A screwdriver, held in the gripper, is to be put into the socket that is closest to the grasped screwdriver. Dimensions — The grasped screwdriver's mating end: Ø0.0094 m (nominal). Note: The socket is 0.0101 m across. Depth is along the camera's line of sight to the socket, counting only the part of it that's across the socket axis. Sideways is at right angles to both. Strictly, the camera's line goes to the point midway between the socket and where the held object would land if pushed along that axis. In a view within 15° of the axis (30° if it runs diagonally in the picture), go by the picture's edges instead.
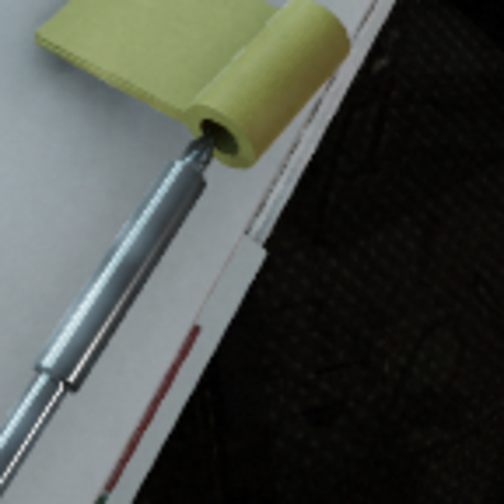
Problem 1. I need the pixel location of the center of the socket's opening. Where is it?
(219, 137)
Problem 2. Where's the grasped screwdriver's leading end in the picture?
(213, 132)
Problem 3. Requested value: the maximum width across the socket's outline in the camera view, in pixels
49 px
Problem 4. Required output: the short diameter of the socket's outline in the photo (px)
23 px
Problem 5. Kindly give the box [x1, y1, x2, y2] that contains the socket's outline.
[200, 118, 239, 155]
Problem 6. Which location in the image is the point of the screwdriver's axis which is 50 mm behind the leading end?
(81, 337)
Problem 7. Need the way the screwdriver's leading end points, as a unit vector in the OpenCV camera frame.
[0.48, -0.75, 0.45]
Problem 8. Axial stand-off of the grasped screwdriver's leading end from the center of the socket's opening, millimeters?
0.2 mm
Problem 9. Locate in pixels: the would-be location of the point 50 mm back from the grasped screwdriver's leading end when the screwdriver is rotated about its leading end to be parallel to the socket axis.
(47, 313)
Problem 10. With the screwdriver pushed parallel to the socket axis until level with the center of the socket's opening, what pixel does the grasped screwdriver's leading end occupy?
(213, 131)
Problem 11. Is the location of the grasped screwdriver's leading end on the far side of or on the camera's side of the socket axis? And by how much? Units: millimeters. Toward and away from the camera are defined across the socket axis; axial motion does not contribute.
camera's side, 0.1 mm
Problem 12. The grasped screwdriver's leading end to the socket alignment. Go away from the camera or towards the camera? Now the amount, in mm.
away, 0.1 mm
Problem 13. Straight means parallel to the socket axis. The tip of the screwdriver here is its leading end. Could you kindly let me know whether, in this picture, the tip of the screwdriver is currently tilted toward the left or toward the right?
The tip is tilted toward the left.
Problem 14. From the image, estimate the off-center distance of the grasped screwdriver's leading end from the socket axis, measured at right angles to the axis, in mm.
1.7 mm
